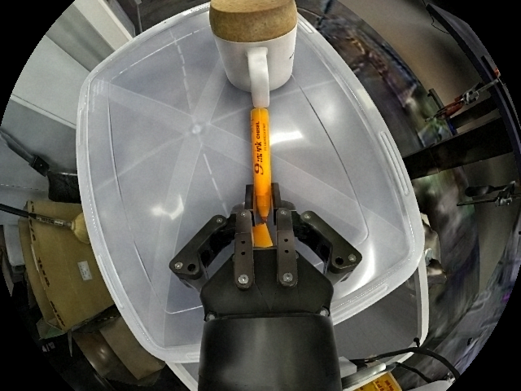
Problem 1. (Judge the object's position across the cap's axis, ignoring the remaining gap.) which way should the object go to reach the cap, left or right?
left
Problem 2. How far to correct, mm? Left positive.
7.8 mm
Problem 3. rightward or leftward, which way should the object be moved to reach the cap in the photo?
leftward
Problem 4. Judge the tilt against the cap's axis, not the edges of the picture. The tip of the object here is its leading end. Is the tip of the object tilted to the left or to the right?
The tip is tilted to the left.
